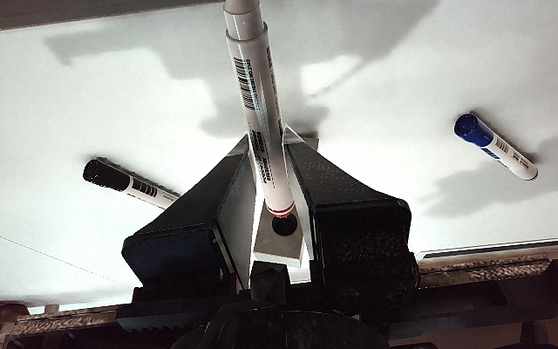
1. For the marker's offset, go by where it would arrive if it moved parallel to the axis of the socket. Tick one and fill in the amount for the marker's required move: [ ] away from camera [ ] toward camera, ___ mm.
Away from camera, 2.6 mm

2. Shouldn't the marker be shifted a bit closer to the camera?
No

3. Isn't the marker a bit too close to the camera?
Yes

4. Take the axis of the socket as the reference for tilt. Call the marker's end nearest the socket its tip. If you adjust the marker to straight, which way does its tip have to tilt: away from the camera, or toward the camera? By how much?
Away from the camera, 13 degrees

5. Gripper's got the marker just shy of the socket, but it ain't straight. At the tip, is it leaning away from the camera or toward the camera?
Toward
